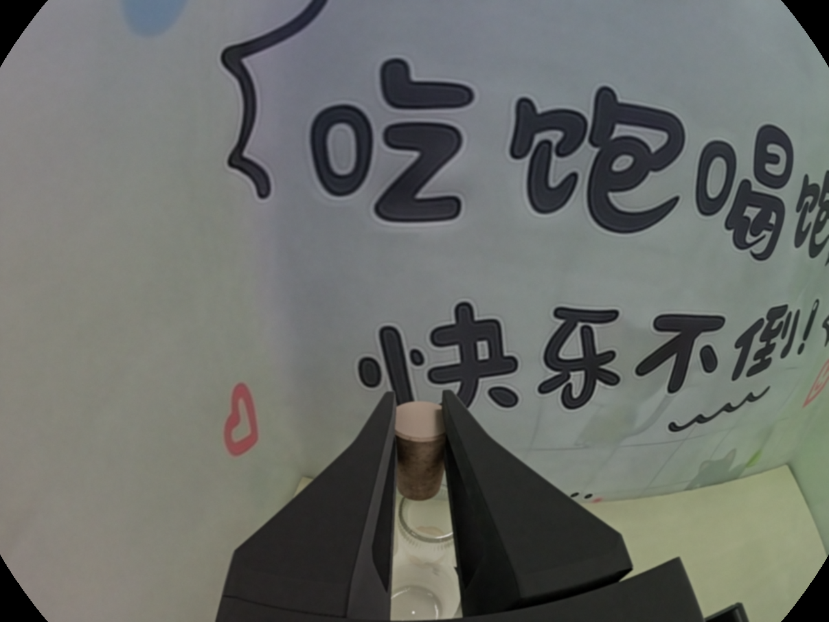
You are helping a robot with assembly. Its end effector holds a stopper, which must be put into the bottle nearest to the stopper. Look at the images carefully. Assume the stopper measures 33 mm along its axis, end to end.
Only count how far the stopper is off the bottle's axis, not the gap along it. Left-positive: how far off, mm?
7.1 mm
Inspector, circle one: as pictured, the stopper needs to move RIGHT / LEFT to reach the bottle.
Right
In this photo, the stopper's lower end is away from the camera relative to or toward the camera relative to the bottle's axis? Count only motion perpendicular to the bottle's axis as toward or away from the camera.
Away
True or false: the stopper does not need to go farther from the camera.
True
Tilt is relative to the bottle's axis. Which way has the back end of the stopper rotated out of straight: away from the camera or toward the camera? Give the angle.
Away from the camera, 14°
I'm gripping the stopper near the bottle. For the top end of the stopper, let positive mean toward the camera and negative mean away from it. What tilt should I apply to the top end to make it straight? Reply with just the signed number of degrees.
14
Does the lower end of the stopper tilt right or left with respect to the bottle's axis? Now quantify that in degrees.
2° right
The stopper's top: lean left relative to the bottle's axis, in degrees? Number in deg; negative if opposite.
+2
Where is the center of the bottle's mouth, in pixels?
[434, 510]
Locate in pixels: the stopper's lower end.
[418, 486]
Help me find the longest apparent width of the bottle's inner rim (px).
57
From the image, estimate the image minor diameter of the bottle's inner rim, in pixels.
48
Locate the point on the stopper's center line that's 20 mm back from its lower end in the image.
[420, 448]
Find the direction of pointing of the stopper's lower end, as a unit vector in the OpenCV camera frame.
[-0.02, 0.96, 0.29]
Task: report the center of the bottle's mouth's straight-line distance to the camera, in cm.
13.6 cm
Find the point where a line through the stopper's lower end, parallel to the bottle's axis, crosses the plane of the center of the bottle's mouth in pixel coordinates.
[417, 494]
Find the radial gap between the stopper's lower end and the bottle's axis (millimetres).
9.7
